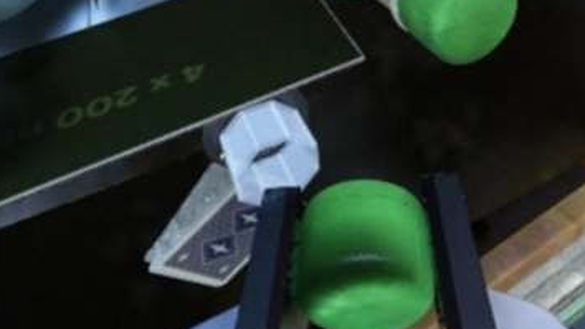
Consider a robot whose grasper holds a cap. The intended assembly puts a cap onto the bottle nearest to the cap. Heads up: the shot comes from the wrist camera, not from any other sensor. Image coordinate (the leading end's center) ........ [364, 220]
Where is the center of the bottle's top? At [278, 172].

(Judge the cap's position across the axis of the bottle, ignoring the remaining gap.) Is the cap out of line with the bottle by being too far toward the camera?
No

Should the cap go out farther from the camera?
No

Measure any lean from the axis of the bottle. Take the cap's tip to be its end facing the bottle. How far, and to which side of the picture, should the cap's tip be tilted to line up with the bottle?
25° to the left

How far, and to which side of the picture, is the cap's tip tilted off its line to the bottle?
25° to the right

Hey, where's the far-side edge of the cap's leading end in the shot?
[377, 256]

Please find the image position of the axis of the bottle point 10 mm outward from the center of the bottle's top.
[294, 206]

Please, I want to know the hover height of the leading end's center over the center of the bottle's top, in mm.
17 mm

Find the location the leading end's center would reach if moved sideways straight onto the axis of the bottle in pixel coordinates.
[306, 232]

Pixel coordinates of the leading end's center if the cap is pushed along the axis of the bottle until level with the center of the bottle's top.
[331, 165]
